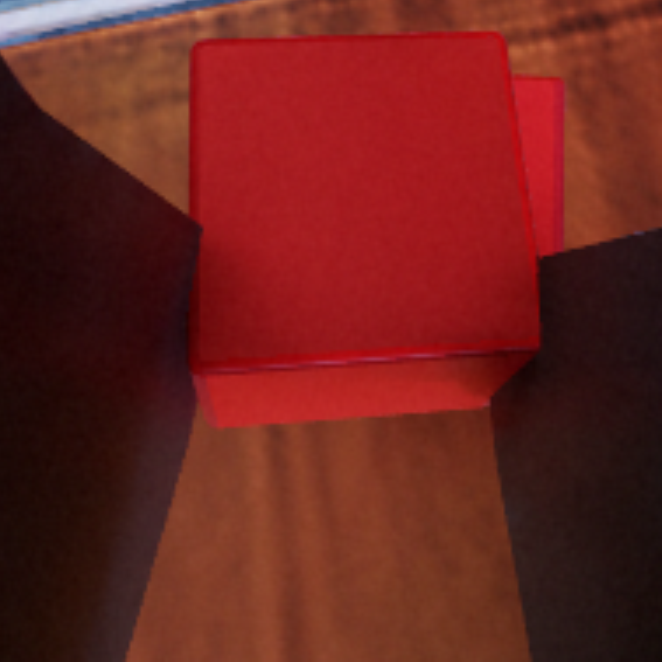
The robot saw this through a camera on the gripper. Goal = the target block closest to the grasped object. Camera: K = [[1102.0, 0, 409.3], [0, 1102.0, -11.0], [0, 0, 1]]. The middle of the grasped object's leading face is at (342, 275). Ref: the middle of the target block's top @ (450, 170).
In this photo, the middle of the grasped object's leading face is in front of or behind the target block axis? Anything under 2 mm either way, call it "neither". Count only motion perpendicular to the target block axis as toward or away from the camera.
in front
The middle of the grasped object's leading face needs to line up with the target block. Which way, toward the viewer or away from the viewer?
away
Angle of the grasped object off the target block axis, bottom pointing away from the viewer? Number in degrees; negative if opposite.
5
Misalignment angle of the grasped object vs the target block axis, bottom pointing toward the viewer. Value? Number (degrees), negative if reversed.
-5
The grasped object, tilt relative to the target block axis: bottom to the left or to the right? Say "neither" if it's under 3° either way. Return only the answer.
left
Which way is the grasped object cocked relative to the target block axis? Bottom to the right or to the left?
left
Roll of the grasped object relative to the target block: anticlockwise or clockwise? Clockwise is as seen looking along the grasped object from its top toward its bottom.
anticlockwise
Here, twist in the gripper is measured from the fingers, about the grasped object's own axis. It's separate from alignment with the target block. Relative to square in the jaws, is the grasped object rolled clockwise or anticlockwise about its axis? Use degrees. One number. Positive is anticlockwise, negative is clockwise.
9
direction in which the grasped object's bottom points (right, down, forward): [-0.11, 0.49, 0.86]
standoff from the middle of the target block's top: 14.1 mm
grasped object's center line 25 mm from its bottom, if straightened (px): (310, 184)
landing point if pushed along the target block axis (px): (356, 313)
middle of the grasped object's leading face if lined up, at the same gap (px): (446, 121)
